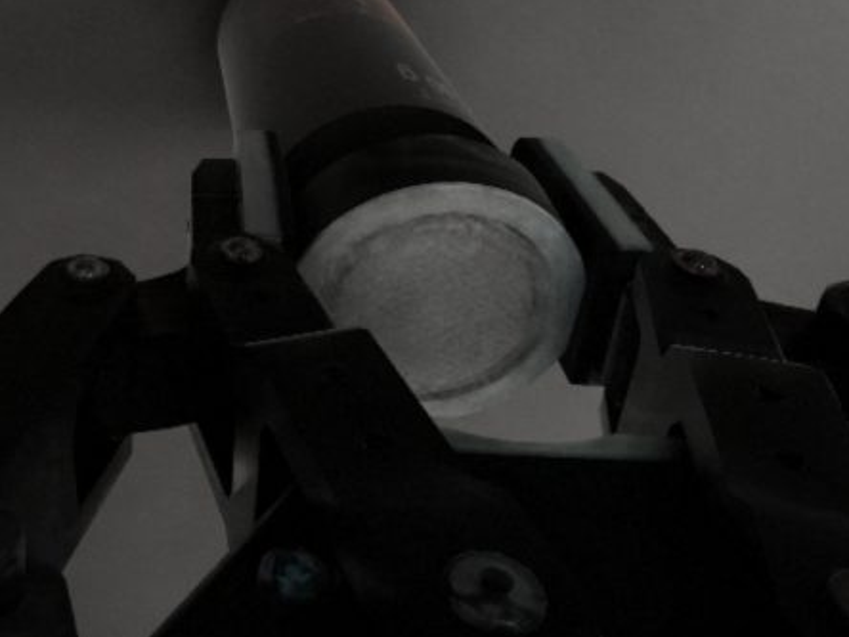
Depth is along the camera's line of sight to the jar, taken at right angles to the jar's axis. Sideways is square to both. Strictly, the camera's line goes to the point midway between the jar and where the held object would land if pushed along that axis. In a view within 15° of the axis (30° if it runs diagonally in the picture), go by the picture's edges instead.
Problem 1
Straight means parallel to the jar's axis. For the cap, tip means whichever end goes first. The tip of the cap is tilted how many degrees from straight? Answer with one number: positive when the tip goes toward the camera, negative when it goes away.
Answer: +4.6°
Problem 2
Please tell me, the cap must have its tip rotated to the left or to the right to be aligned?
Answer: To the left.
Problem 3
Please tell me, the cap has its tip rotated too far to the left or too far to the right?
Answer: Too far to the right.
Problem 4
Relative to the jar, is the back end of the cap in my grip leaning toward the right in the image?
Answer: No
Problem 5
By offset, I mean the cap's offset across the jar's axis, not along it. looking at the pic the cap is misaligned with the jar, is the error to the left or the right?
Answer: to the right
